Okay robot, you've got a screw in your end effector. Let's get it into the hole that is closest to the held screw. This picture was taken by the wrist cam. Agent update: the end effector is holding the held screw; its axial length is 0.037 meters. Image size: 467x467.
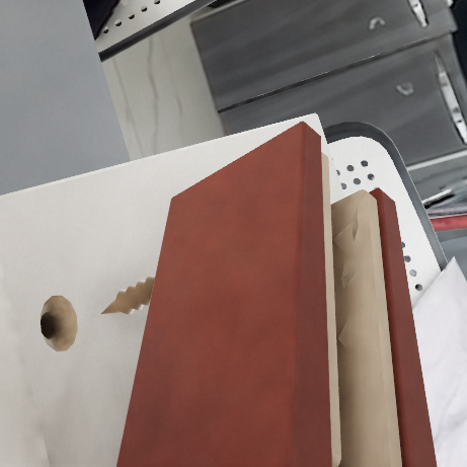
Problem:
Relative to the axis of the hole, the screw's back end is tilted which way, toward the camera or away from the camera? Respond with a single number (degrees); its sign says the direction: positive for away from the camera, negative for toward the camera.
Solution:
+2

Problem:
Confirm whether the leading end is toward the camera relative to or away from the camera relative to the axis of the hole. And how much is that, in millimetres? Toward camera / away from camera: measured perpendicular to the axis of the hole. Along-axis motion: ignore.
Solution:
3 mm away

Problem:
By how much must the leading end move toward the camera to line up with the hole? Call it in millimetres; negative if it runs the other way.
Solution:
+3

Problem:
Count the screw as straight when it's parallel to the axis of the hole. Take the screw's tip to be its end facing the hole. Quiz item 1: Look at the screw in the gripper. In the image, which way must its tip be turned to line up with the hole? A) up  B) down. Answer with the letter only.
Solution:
A

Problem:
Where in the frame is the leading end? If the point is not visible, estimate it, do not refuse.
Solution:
(100, 313)

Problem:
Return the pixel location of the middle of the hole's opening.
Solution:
(59, 323)

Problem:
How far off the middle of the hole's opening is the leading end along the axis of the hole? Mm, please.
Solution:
6 mm

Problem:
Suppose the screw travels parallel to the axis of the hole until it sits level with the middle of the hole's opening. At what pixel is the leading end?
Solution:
(71, 320)

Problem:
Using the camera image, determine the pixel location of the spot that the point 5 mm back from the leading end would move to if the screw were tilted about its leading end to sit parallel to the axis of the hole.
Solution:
(127, 307)
